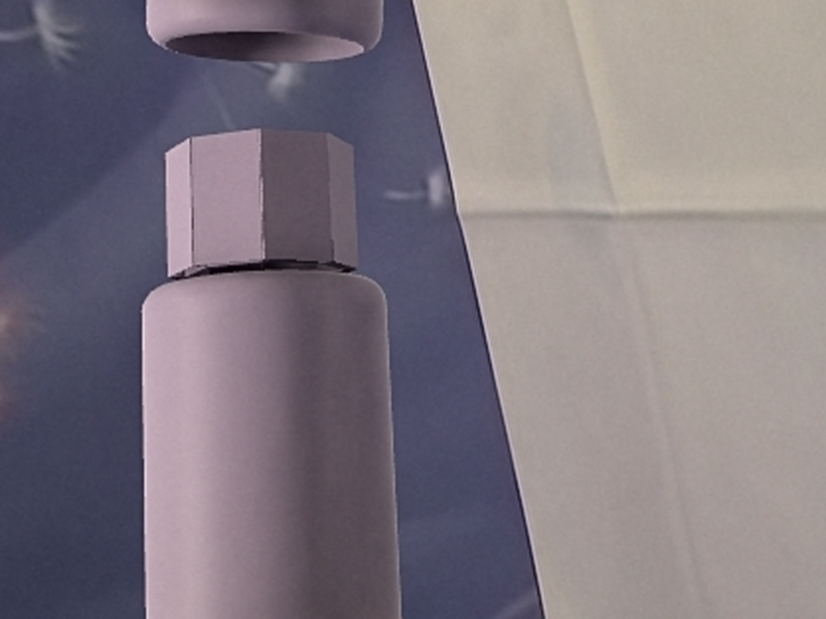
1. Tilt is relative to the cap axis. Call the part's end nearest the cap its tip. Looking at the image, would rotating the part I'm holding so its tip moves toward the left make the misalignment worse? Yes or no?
Yes

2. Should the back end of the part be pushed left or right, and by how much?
Left, 3°

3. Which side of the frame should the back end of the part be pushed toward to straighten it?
Left

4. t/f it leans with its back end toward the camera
true

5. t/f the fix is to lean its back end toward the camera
false

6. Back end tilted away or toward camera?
toward
